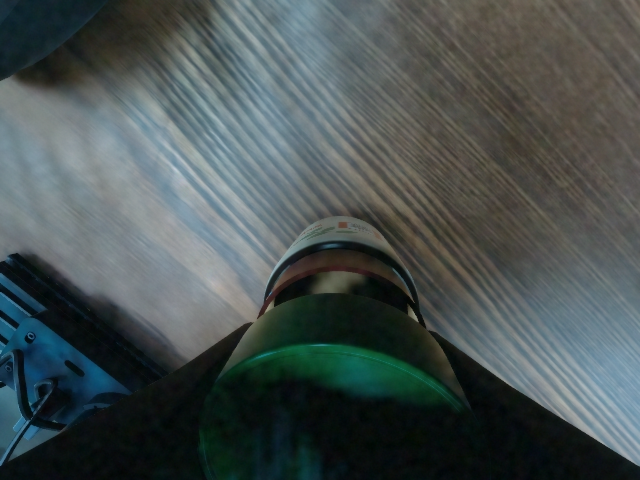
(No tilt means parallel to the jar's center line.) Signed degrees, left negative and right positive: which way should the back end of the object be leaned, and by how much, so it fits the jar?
+2°
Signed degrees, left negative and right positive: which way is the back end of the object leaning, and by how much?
-2°
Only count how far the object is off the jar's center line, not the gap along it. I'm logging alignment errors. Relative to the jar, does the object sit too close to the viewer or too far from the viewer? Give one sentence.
It sits too far from the viewer.
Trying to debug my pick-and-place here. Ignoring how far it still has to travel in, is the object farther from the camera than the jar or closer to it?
Farther
